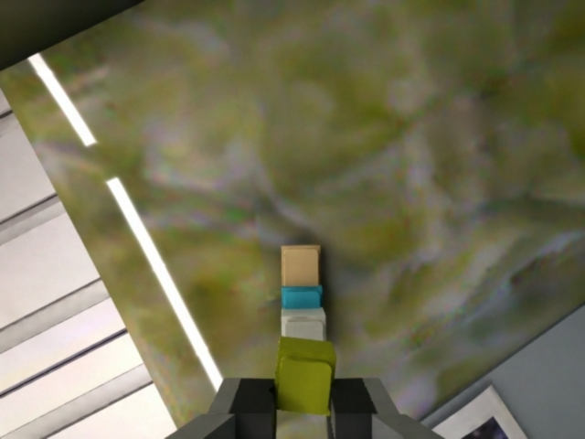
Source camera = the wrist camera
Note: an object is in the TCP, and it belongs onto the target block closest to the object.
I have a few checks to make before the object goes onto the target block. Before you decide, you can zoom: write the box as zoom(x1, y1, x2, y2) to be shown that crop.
zoom(250, 250, 410, 410)
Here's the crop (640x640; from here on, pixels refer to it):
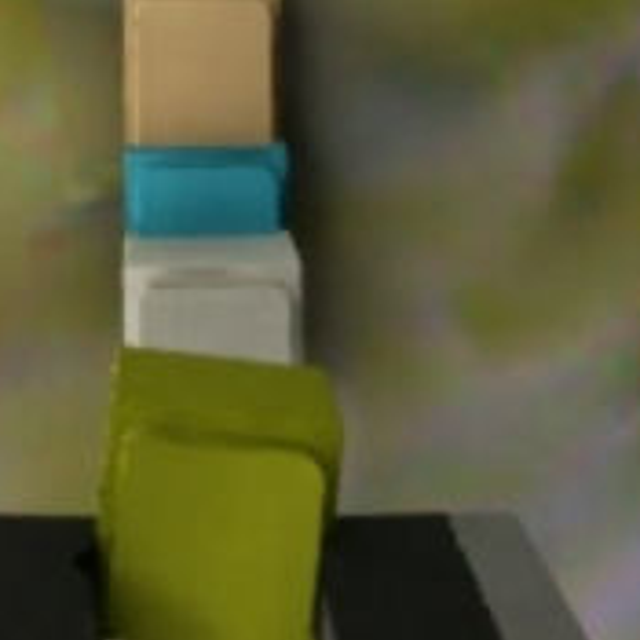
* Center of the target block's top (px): [216, 409]
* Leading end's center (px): [210, 460]
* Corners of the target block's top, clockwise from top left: [134, 285], [292, 282], [297, 533], [139, 536]
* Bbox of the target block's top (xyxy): [134, 282, 297, 536]
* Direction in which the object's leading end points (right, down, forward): [0.01, 0.01, 1.00]
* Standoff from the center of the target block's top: 13.0 mm
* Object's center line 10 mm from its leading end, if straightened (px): [217, 538]
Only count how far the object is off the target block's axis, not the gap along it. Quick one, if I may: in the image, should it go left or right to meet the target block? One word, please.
right
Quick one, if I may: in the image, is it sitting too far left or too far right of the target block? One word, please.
left
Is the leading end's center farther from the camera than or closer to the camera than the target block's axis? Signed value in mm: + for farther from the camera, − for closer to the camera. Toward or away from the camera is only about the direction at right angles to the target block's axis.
-2.4
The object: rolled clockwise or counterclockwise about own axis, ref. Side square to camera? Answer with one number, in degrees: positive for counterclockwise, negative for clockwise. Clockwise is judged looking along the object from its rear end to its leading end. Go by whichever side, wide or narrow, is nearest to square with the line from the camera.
-10
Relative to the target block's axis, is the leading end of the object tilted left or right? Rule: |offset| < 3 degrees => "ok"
ok
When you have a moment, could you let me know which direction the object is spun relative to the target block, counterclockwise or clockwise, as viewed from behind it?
Clockwise
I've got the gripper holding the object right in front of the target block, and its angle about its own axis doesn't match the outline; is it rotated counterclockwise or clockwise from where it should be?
It's rotated 8° clockwise from where it should be.
